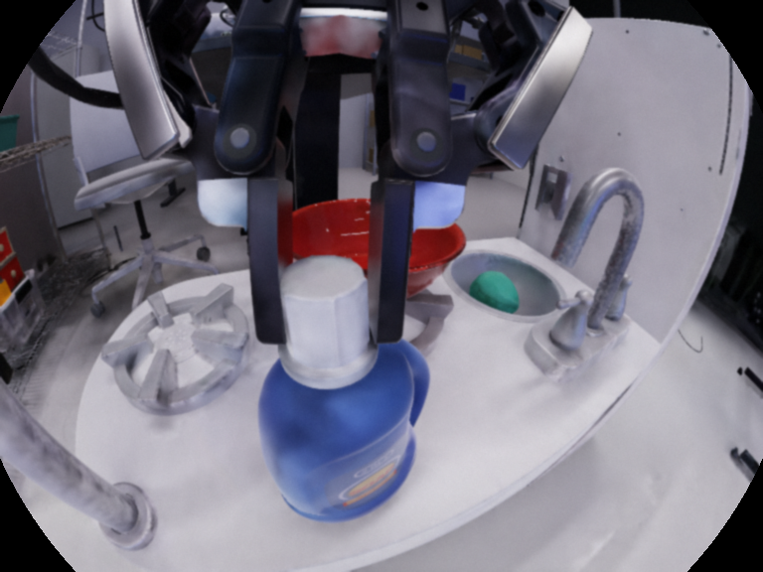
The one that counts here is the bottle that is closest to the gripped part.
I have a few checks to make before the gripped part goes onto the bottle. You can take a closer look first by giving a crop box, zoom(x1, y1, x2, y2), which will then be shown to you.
zoom(210, 210, 460, 460)
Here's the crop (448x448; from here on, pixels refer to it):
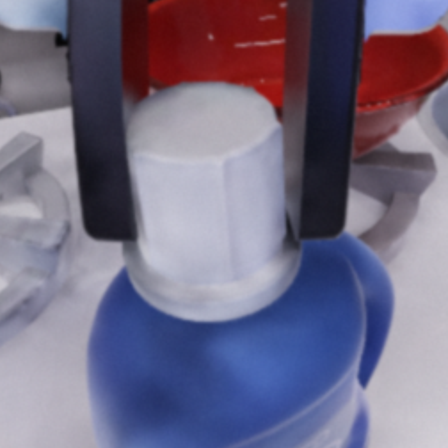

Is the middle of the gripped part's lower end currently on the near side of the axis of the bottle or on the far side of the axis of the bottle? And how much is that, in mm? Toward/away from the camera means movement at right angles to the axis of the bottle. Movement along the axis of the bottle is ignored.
Near side, 2 mm

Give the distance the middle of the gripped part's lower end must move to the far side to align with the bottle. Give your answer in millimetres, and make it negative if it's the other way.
2

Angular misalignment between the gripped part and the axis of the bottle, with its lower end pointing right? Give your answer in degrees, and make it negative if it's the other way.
1.5

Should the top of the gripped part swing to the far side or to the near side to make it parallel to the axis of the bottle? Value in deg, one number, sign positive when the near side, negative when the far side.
0.0

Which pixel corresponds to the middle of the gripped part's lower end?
(213, 253)

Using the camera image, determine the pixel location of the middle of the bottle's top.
(224, 262)

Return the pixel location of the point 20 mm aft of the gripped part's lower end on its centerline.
(200, 141)

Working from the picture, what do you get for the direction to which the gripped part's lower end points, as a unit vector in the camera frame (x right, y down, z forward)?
[-0.03, 0.84, 0.54]

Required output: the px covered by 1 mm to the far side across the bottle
4.6

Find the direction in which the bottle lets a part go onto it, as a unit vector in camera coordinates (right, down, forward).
[-0.06, 0.84, 0.54]

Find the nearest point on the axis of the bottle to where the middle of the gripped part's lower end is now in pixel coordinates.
(222, 243)

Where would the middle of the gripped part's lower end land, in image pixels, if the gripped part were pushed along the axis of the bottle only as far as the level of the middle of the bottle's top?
(215, 273)
